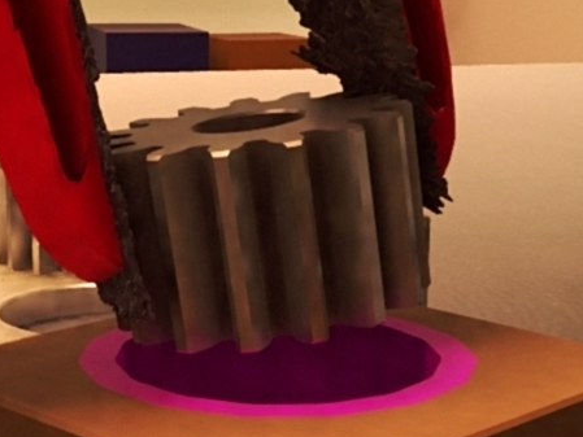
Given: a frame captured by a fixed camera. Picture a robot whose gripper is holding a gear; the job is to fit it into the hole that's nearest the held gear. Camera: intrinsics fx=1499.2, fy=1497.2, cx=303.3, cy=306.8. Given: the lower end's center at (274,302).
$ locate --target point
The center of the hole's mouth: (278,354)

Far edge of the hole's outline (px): (278,313)
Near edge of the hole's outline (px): (278,404)
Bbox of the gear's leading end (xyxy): [118, 259, 429, 354]
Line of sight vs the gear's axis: 74°
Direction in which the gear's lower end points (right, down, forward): [0.13, 0.95, 0.28]
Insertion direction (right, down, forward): [-0.01, 0.97, 0.25]
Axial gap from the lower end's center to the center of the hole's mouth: 7.3 mm
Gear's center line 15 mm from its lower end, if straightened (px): (275,193)

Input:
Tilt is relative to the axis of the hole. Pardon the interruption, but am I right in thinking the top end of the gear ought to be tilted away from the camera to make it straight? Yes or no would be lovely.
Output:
Yes

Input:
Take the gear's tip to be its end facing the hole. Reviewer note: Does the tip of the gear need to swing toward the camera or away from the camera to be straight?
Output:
The tip needs to swing 2° toward the camera.

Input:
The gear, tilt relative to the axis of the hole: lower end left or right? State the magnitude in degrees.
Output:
8° right

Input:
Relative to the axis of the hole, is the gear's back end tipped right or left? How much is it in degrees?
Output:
8° left

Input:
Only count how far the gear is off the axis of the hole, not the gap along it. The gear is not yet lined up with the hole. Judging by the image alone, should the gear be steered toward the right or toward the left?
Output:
Toward the right
